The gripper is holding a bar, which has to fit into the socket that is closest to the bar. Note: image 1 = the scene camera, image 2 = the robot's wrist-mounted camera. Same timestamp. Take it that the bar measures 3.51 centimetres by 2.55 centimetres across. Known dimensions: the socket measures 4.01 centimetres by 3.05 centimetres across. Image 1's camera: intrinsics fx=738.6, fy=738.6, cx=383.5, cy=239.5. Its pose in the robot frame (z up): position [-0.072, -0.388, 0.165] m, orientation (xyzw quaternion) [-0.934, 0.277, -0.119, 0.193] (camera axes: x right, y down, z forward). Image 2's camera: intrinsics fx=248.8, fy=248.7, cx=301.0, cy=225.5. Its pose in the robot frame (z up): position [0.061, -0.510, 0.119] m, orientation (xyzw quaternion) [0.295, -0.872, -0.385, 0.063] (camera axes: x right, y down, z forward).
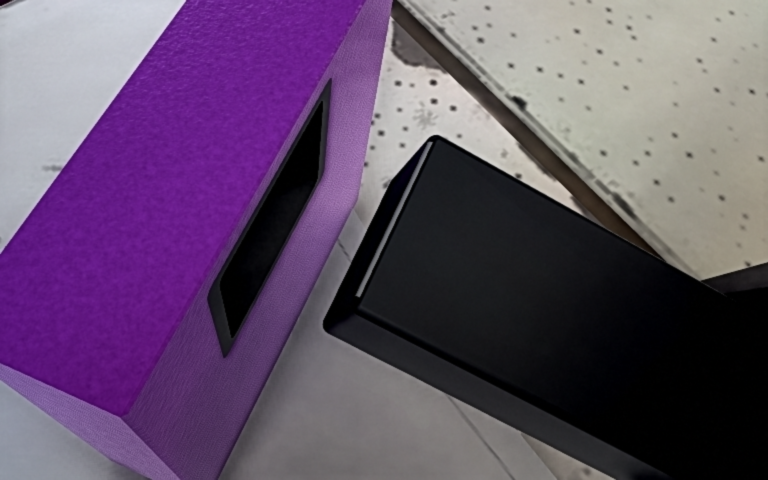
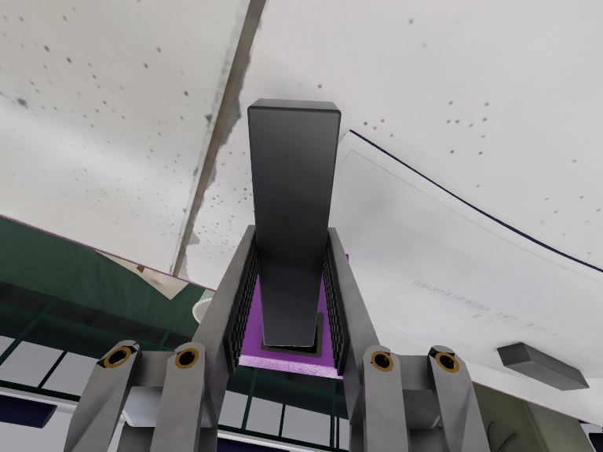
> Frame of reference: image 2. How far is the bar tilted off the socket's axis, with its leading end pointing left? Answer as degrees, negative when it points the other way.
1

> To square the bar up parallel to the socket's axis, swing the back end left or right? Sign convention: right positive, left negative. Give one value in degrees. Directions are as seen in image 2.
-1

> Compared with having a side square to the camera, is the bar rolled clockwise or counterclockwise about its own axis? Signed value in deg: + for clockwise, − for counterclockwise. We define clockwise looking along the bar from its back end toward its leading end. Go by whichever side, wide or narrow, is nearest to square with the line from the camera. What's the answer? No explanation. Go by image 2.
1

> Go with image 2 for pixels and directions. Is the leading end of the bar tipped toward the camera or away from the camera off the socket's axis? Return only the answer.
Toward

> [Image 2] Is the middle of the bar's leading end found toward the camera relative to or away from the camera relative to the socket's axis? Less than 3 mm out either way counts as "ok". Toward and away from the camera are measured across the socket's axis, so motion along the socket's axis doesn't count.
Toward

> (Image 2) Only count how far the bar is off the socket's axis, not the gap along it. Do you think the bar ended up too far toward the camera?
Yes

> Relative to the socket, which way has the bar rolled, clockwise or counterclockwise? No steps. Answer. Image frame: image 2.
Counterclockwise

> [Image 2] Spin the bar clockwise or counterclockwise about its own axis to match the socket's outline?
Clockwise
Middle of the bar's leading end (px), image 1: (373, 233)
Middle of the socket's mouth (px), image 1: (276, 223)
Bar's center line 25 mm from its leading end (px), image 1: (492, 297)
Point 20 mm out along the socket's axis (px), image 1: (373, 264)
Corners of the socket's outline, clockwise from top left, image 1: (323, 97), (317, 180), (232, 340), (218, 282)
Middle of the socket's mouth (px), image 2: (293, 330)
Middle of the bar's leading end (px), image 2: (289, 330)
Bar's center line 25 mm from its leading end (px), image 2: (290, 308)
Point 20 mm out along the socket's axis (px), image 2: (293, 319)
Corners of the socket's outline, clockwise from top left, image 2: (273, 309), (319, 315), (317, 353), (265, 346)
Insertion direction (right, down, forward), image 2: [-0.03, 0.70, 0.72]
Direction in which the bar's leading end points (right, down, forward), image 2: [-0.04, 0.84, 0.55]
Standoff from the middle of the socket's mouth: 18 mm
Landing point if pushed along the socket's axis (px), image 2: (289, 339)
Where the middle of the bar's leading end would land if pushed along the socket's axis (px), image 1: (281, 194)
